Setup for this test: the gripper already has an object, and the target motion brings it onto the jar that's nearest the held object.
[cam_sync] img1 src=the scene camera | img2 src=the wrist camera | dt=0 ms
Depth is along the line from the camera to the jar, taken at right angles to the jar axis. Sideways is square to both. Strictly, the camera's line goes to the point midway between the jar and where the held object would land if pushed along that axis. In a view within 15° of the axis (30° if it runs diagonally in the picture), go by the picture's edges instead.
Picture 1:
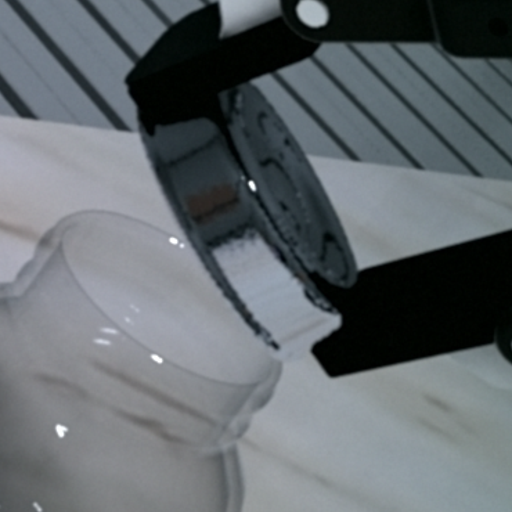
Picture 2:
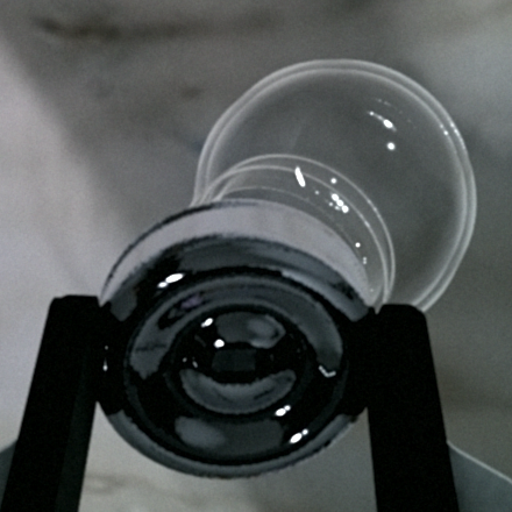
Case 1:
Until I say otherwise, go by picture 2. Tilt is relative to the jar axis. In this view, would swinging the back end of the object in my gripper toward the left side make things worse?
No

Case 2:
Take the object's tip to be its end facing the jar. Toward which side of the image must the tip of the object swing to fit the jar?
Right

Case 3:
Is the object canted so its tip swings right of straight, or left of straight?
Left
